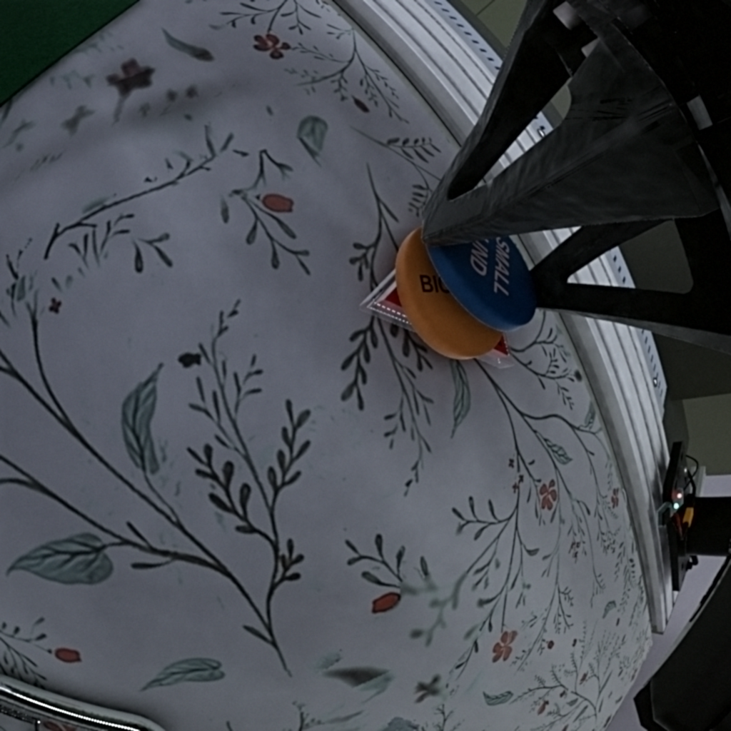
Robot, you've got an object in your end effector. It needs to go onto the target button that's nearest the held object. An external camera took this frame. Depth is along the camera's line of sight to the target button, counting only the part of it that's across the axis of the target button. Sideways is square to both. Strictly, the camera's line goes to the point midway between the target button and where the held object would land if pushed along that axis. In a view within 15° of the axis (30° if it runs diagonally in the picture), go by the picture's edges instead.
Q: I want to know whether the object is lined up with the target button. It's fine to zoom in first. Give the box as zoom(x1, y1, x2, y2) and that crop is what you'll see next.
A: zoom(340, 120, 590, 370)
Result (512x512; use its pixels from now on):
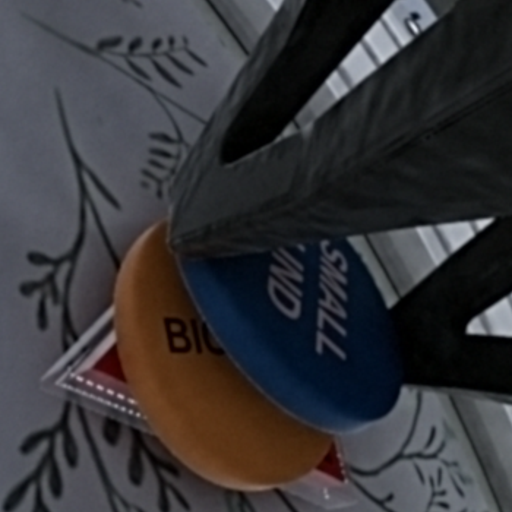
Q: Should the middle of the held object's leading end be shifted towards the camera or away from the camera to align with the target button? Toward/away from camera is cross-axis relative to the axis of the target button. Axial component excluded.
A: towards
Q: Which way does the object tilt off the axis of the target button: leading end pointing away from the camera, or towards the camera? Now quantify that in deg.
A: 8.2° towards
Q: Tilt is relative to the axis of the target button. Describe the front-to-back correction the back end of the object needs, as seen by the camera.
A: Leaning toward the camera
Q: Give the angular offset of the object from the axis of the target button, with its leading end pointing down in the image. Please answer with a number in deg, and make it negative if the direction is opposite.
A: +9.4
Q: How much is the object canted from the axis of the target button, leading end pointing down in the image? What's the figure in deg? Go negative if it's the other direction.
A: +9.4
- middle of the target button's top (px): (252, 339)
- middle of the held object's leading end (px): (285, 297)
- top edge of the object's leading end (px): (202, 176)
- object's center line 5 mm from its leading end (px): (307, 281)
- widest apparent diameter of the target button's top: 293 px
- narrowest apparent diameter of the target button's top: 191 px
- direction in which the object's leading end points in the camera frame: [-0.53, 0.34, 0.78]
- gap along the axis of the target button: 7.2 mm
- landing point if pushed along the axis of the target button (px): (254, 311)
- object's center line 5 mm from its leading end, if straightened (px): (307, 287)
